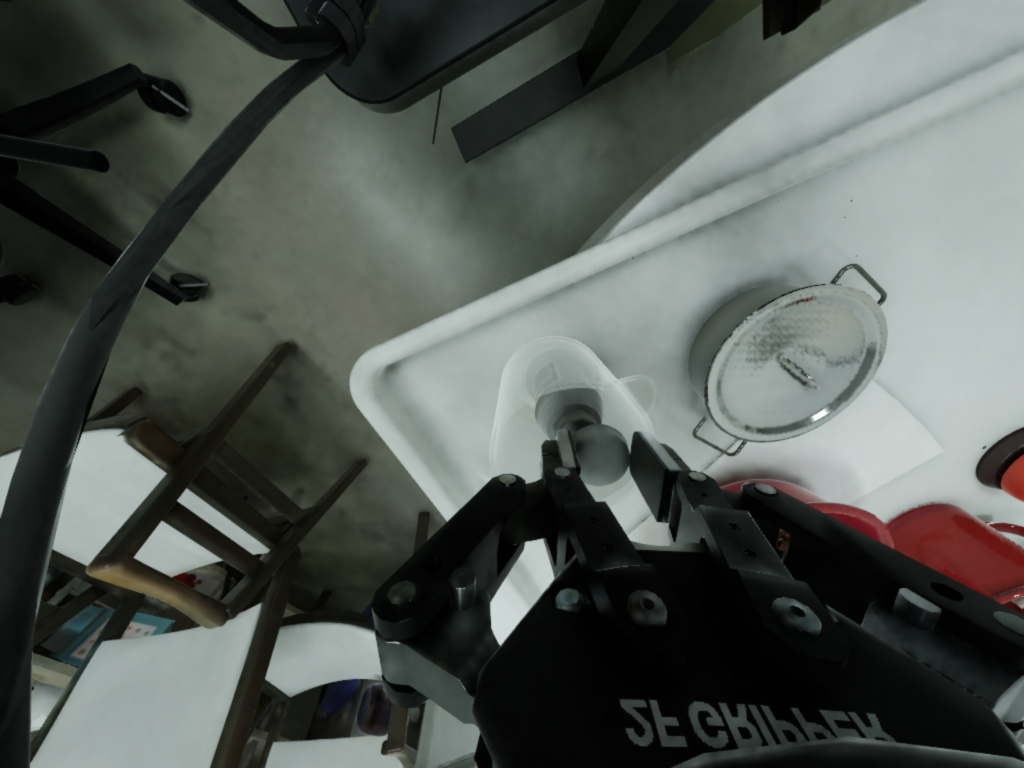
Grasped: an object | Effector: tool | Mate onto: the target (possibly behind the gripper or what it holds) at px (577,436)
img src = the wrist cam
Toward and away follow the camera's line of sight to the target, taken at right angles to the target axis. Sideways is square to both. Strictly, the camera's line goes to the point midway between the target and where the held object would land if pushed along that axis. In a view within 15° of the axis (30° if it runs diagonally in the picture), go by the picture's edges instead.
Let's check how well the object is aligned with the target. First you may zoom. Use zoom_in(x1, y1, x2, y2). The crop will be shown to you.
zoom_in(510, 380, 630, 500)
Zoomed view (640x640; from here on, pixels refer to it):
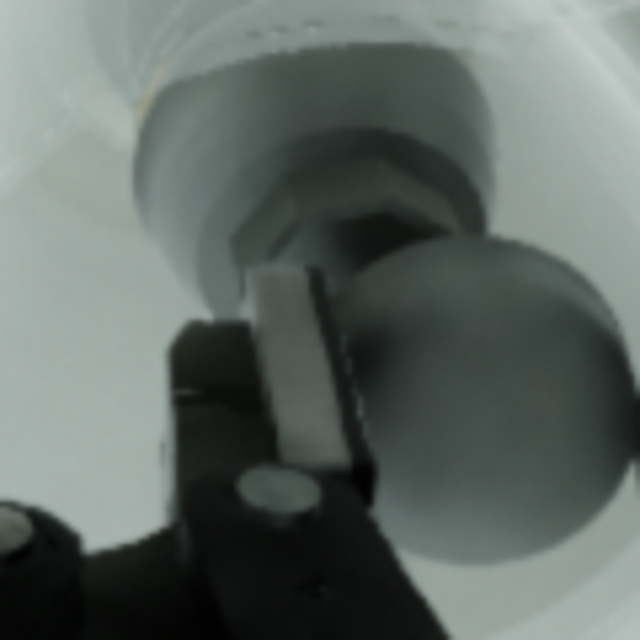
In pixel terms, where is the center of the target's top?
(357, 300)
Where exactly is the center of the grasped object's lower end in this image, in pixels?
(462, 385)
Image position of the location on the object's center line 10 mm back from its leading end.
(484, 442)
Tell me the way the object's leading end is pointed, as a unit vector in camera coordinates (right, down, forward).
[0.04, -0.30, 0.95]
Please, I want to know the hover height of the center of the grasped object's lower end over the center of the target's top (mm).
14.7
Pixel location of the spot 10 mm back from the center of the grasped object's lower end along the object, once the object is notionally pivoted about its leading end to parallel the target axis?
(491, 459)
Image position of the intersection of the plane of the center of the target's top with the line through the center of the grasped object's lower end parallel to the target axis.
(425, 290)
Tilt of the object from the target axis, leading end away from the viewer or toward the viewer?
Away
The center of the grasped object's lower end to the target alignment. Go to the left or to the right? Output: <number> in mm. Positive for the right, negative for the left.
-6.5
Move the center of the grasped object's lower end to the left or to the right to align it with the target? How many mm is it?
6.5 mm left
